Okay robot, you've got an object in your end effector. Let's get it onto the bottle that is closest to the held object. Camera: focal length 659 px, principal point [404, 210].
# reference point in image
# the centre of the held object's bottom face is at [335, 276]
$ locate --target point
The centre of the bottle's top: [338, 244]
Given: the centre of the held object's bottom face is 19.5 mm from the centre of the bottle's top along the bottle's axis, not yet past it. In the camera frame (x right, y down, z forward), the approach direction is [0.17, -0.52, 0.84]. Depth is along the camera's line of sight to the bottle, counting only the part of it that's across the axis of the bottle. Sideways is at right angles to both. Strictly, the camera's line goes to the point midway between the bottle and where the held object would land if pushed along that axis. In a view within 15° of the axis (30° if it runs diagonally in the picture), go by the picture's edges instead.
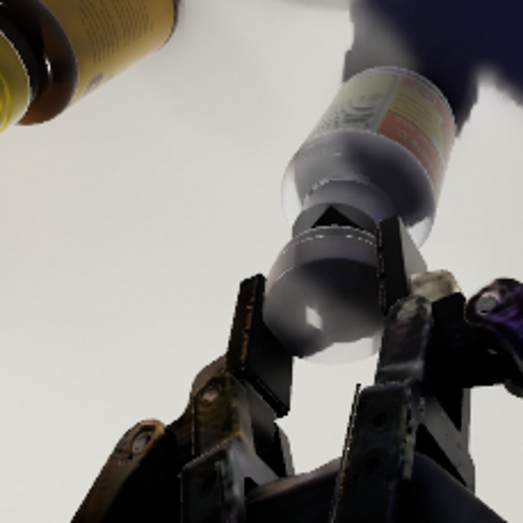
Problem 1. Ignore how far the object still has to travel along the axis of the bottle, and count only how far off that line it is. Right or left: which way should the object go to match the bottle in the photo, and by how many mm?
Left, 2.9 mm

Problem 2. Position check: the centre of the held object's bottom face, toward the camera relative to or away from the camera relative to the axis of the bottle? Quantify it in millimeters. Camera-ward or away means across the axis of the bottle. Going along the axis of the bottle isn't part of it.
toward, 3.9 mm

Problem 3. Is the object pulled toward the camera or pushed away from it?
pulled

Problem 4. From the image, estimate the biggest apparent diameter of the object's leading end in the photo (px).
123 px

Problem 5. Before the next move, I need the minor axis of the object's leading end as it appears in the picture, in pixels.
96 px

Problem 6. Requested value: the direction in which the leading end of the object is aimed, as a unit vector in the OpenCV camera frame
[-0.08, -0.54, 0.83]

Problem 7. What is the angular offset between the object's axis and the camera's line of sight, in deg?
39°

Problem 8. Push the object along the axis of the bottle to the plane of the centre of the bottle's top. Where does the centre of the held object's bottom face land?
[351, 239]

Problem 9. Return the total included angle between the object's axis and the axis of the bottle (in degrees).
15°
